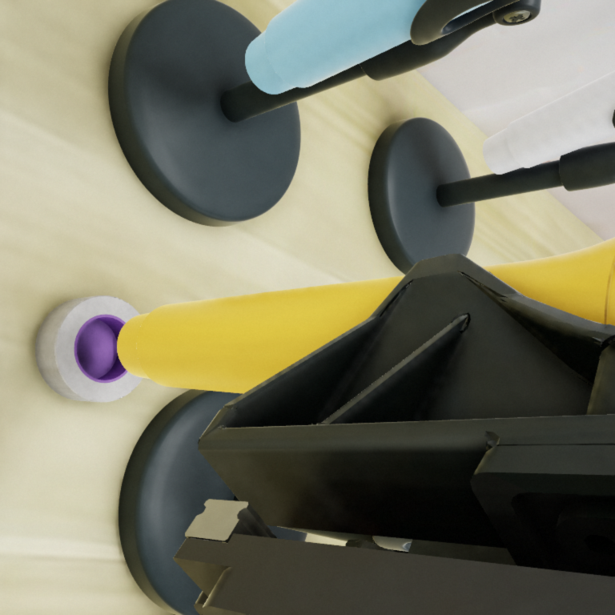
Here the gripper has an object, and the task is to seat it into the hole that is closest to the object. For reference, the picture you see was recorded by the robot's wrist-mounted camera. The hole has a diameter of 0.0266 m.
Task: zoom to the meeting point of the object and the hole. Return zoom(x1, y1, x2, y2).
zoom(0, 170, 350, 520)
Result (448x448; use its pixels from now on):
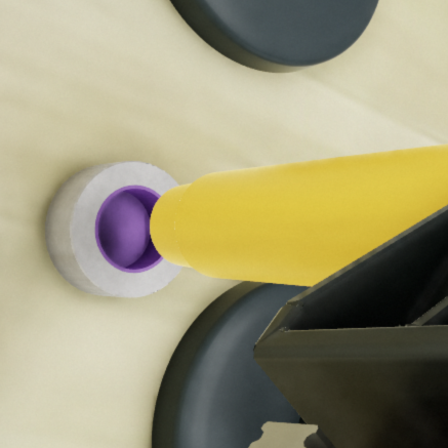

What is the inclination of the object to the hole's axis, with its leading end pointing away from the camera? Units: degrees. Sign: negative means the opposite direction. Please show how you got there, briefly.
Leading end at (184, 225)
50 mm back along its center line: (289, 223)
If it were straight, that would be at (291, 222)
The difference has a component of 2.6 px closer to the camera
At about 2.96 px/mm, that's 2.6 / 2.96 = 0.9 mm
Its rear end leans asin(0.9 / 50) = 1° that way, so its leading end points farther from the camera
Final answer: +1

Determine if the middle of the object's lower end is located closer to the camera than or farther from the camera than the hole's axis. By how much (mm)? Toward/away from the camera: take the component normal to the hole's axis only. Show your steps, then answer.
Leading end at (184, 225), hole at (135, 228)
Gap along the axis ≈ 32.9 mm
Pushed straight in, it lands at (128, 227)
Its miss has a component of 7.5 px closer to the camera
Scale that way ≈ 2.76 px/mm
Offset = 7.5 / 2.76 = 2.7 mm
Final answer: 2.7 mm closer

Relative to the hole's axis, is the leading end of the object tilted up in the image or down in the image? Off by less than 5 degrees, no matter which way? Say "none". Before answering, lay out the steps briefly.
Leading end at (184, 225)
50 mm back along its center line: (289, 223)
If it were straight, that would be at (291, 222)
The difference has a component of 1.4 px down in the image
At about 3.82 px/mm, that's 1.4 / 3.82 = 0.4 mm
Its rear end leans asin(0.4 / 50) = 0° that way
Final answer: none
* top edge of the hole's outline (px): (135, 188)
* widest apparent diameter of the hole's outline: 81 px
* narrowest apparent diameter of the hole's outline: 73 px
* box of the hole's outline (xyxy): [98, 188, 171, 269]
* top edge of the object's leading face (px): (184, 185)
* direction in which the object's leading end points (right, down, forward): [-0.71, 0.05, 0.70]
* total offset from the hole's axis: 2.8 mm
